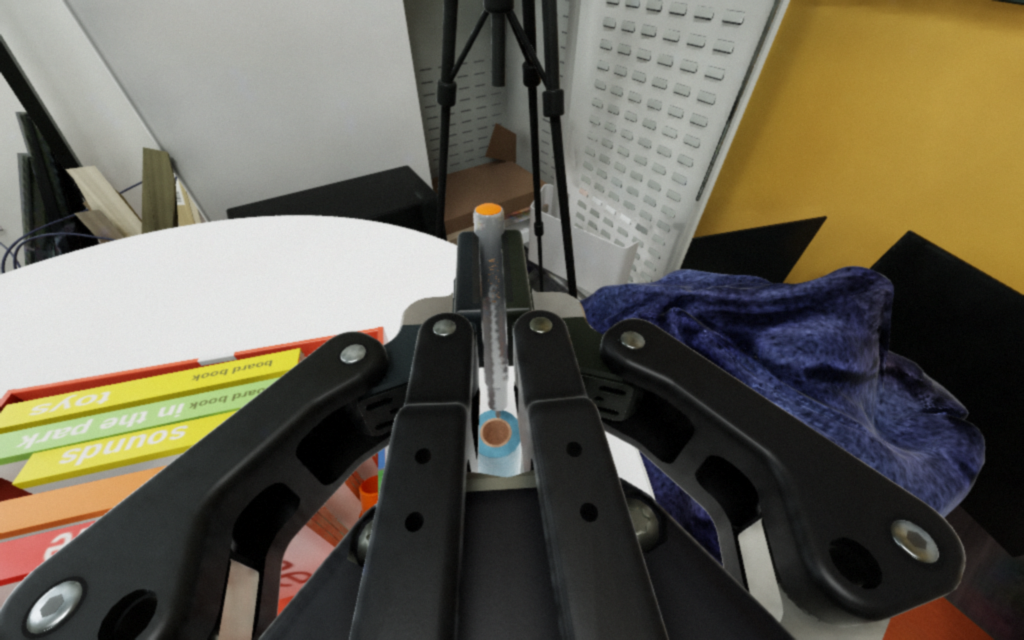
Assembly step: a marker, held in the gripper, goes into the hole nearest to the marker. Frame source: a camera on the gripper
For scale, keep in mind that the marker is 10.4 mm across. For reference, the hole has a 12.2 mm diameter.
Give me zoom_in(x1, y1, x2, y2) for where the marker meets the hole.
zoom_in(450, 340, 570, 460)
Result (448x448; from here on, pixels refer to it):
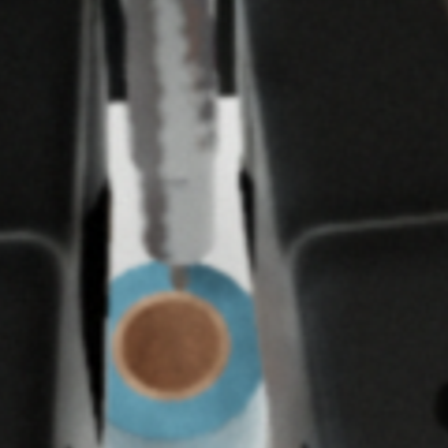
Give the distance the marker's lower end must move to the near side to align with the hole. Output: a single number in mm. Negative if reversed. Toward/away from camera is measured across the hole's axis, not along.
5
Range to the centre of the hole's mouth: 18.1 cm
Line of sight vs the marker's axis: 35 degrees
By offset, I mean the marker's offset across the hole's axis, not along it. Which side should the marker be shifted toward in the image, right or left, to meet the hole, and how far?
Left, 2 mm
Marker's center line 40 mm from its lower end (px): (170, 59)
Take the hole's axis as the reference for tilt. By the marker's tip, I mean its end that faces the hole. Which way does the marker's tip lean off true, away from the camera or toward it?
Toward
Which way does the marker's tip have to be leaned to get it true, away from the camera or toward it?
Away
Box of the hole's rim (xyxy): [121, 299, 220, 391]
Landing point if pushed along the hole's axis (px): (181, 309)
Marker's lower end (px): (180, 286)
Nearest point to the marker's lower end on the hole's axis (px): (169, 321)
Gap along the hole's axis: 6 mm
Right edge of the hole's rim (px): (220, 341)
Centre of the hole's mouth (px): (170, 344)
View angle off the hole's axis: 27 degrees
